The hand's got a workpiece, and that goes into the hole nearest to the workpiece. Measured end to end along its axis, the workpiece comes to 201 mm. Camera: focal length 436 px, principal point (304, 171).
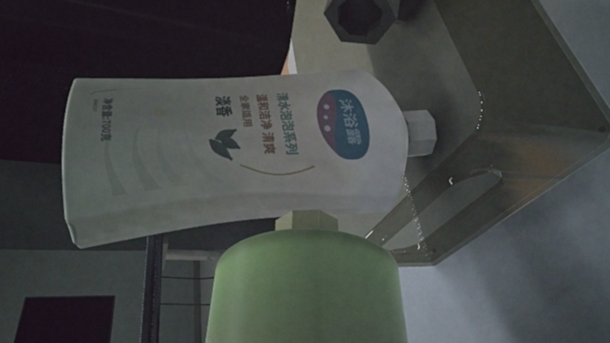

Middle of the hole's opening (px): (359, 16)
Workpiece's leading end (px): (307, 226)
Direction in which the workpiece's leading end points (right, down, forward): [0.01, -0.79, 0.61]
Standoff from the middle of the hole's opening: 160.9 mm
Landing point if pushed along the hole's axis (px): (357, 26)
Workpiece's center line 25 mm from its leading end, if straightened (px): (295, 275)
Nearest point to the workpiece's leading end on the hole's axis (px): (308, 218)
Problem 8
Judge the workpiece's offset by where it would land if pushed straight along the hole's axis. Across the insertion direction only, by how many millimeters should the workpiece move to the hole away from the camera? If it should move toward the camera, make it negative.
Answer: -7.6 mm
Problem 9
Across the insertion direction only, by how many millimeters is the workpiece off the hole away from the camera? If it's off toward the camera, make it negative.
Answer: +7.6 mm
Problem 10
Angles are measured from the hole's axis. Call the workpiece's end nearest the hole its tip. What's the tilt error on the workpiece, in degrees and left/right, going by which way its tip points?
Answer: 12° left
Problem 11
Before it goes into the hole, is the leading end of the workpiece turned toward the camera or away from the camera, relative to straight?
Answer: away
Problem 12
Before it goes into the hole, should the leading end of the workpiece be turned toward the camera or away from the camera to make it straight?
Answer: toward
